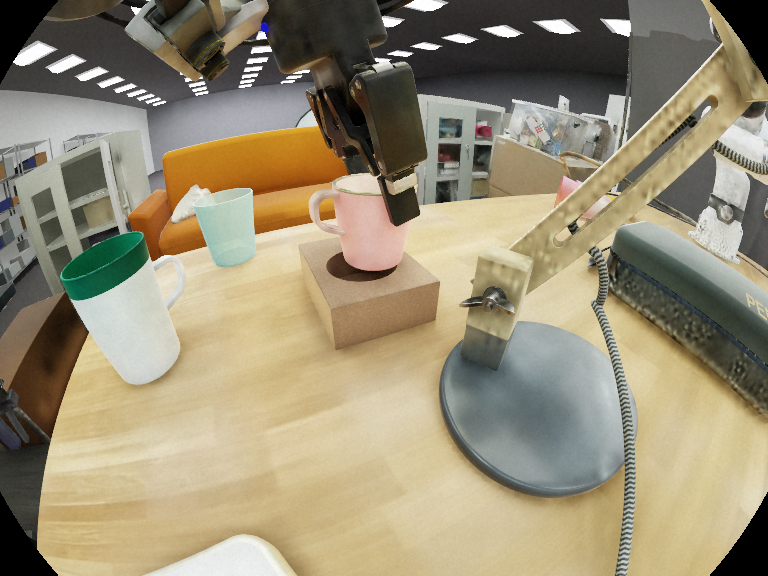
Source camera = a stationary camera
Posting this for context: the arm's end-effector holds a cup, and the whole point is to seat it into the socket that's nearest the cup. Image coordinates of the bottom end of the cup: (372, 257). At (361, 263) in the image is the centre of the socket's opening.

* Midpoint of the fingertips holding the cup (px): (385, 209)
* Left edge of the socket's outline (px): (326, 264)
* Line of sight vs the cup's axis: 62°
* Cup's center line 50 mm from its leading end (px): (374, 201)
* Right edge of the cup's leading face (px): (401, 257)
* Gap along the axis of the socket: 2 mm
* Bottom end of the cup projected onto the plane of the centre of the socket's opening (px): (372, 258)
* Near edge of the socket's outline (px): (361, 281)
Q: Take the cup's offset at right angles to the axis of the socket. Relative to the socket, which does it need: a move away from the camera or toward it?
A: toward
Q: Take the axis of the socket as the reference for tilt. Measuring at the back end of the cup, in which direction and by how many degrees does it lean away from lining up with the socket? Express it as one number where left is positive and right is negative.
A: -2°
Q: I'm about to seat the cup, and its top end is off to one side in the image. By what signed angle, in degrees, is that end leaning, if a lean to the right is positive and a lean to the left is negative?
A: 2°
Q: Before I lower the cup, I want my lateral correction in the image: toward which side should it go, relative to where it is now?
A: The left.
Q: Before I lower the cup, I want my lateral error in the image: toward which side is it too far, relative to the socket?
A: The right.
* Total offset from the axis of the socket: 12 mm
